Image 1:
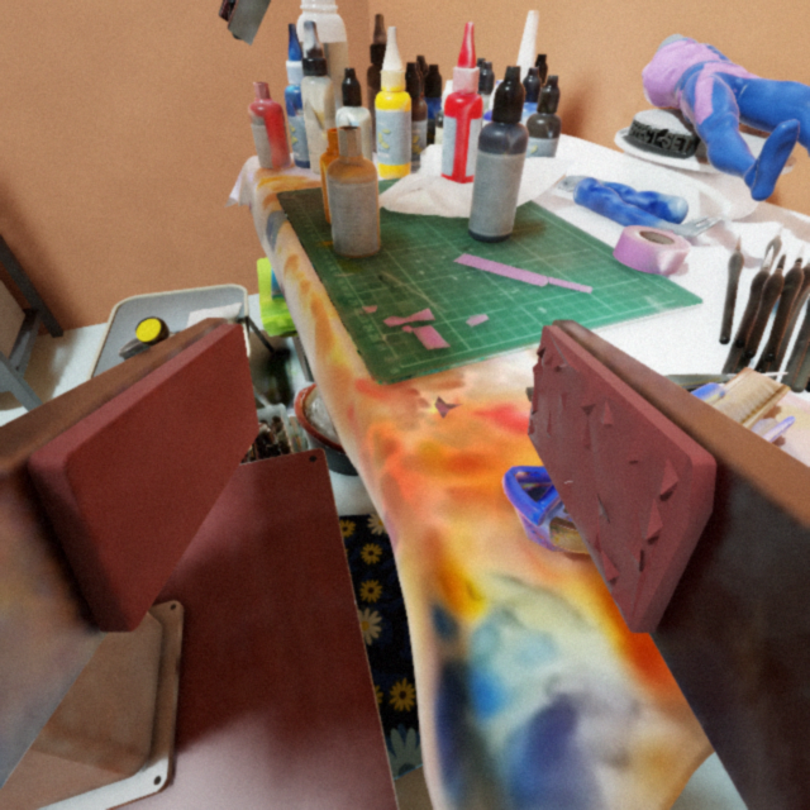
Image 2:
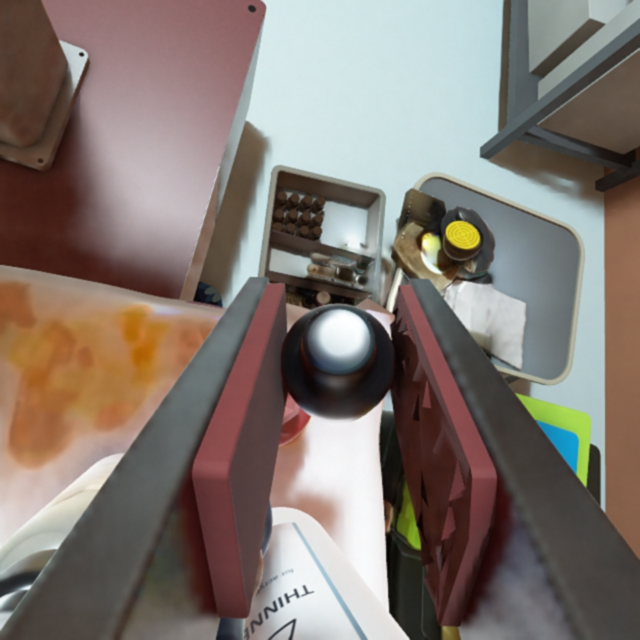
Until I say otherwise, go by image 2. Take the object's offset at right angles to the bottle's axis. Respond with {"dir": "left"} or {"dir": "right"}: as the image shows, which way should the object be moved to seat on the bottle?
{"dir": "left"}

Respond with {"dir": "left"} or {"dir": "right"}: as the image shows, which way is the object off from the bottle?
{"dir": "right"}

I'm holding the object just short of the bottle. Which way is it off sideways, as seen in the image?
Right.

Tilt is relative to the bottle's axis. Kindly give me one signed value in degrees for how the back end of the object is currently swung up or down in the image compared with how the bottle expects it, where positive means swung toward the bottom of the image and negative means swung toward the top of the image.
-9°

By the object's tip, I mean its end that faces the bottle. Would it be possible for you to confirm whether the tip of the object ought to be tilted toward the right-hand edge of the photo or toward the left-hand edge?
It ought to be tilted toward the left-hand edge.

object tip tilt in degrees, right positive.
17

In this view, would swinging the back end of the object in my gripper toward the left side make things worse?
Yes

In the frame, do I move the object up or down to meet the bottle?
down

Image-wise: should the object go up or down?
Down

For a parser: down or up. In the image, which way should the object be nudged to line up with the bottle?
down
